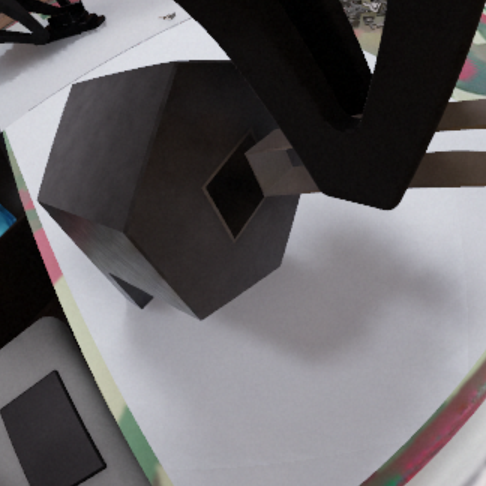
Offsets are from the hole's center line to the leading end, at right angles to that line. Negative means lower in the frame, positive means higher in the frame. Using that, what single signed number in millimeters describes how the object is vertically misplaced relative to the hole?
+6.0 mm
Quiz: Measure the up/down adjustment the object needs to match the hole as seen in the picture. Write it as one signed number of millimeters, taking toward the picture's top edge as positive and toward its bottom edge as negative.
-6.0 mm
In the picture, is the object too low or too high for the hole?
It's too high in the picture.
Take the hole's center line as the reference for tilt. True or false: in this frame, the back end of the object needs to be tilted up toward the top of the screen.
False
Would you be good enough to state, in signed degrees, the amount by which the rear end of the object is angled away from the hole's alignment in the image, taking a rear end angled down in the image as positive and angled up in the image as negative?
-12°
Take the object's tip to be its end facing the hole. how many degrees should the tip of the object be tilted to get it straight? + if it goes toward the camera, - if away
+9°
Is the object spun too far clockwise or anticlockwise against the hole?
clockwise
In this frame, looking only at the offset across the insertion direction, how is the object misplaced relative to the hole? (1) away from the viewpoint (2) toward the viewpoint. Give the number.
1
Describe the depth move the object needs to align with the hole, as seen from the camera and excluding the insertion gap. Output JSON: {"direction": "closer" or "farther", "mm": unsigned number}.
{"direction": "closer", "mm": 5.2}
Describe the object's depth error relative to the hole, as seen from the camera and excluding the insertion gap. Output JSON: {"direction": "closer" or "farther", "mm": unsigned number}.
{"direction": "farther", "mm": 5.2}
